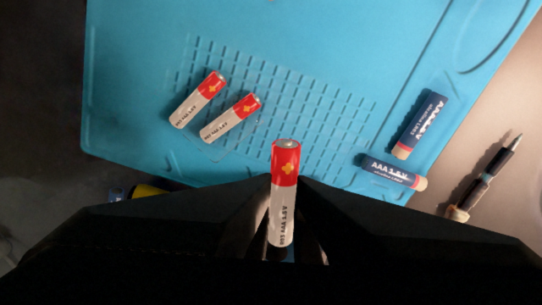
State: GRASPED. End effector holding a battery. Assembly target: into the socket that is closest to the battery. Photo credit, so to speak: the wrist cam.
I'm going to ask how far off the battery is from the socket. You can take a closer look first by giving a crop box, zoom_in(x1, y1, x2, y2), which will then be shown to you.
zoom_in(190, 135, 360, 305)
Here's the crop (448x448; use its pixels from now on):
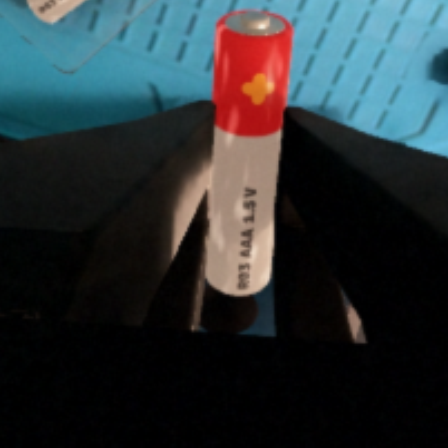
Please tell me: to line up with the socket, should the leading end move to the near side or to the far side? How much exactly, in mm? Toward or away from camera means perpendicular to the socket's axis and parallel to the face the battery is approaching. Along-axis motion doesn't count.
far side, 4.7 mm
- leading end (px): (237, 274)
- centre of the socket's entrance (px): (224, 307)
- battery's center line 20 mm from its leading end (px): (244, 167)
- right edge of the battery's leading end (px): (270, 276)
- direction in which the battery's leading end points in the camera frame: [-0.04, 0.91, 0.41]
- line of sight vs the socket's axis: 46°
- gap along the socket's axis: 11.8 mm
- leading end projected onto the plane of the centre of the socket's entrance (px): (233, 329)
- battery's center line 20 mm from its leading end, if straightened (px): (244, 167)
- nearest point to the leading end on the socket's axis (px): (227, 253)
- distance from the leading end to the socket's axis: 5.0 mm
